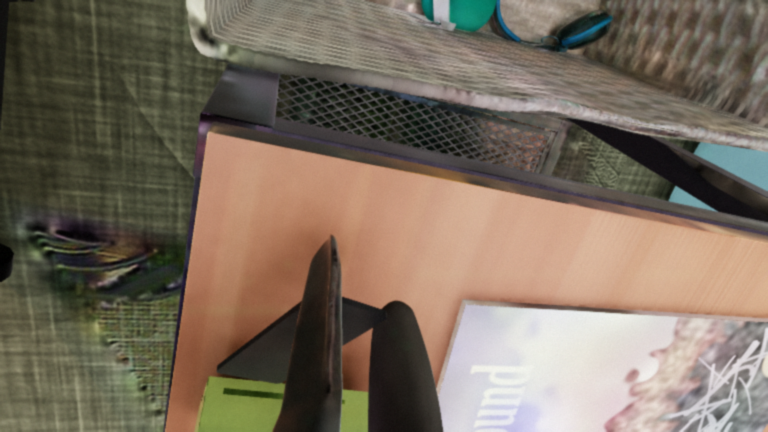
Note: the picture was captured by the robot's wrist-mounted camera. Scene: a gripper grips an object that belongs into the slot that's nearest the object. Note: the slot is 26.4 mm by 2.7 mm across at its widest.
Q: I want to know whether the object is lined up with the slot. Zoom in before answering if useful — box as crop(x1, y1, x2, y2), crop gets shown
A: crop(120, 172, 380, 432)
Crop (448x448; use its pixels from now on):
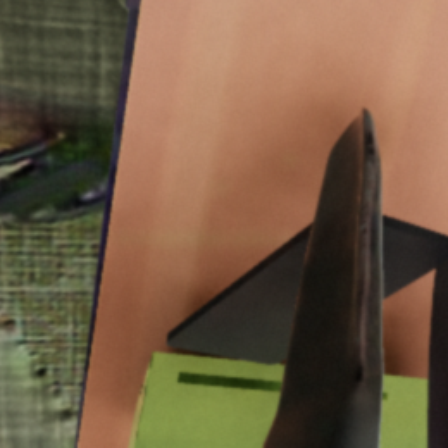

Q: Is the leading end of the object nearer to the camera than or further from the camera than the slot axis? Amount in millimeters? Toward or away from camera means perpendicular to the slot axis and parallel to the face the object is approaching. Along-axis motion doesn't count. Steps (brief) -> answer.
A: Leading end at (221, 351), slot at (231, 382)
Gap along the axis ≈ 36.2 mm
Pushed straight in, it lands at (196, 408)
Its miss has a component of 37.5 px nearer to the camera
Scale that way ≈ 4.16 px/mm
Offset = 37.5 / 4.16 = 9.0 mm
Answer: nearer, 9.0 mm

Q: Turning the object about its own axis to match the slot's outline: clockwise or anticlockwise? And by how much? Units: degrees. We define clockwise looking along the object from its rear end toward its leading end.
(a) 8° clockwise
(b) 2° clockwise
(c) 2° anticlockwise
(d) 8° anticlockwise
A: b

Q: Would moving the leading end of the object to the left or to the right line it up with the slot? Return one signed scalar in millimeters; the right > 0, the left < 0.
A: 5.3
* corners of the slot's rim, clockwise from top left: (179, 372), (284, 381), (283, 392), (177, 382)
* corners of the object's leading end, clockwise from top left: (164, 336), (274, 356), (273, 365), (163, 346)
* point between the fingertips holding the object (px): (414, 174)
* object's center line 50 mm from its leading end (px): (349, 264)
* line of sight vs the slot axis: 21°
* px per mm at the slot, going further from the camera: 4.0
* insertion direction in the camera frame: [-0.37, 0.62, 0.70]
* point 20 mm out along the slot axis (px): (246, 352)
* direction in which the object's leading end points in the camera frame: [-0.63, 0.51, 0.59]
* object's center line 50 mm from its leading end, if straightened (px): (269, 240)
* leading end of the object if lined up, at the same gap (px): (260, 324)
